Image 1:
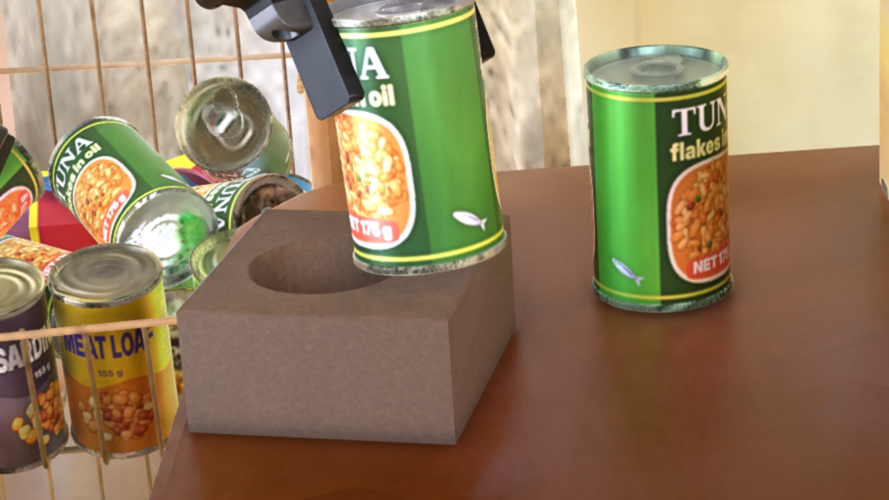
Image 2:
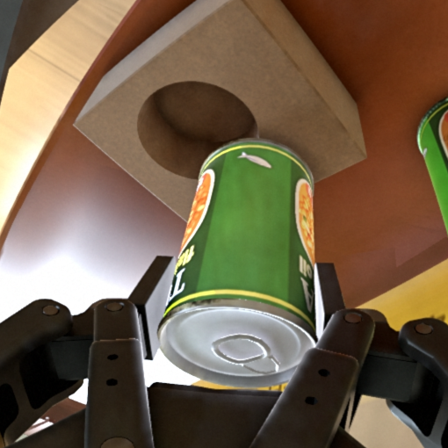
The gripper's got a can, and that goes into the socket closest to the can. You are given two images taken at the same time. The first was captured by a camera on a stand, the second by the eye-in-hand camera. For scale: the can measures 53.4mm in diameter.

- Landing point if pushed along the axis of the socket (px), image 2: [256, 180]
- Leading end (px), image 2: [256, 186]
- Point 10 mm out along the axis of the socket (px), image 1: [323, 237]
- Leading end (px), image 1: [430, 251]
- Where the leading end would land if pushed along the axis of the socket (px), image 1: [431, 262]
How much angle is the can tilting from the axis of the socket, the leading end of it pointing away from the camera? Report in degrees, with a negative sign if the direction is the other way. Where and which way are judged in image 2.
6
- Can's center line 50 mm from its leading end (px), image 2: [246, 267]
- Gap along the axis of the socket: 4.0 mm
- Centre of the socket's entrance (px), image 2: [196, 134]
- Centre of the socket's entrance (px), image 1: [325, 264]
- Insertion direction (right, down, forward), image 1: [0.06, 0.93, 0.35]
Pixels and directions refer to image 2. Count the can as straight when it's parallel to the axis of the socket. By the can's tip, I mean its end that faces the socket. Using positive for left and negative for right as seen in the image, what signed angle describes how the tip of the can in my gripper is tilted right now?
-2°
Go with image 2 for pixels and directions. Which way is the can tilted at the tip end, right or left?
Right
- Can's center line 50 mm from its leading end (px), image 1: [411, 111]
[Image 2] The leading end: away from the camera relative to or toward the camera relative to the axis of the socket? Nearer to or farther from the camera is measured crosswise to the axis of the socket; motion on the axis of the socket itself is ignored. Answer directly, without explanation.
Away
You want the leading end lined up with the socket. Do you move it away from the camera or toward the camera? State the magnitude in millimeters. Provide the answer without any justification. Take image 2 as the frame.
Toward, 20.9 mm
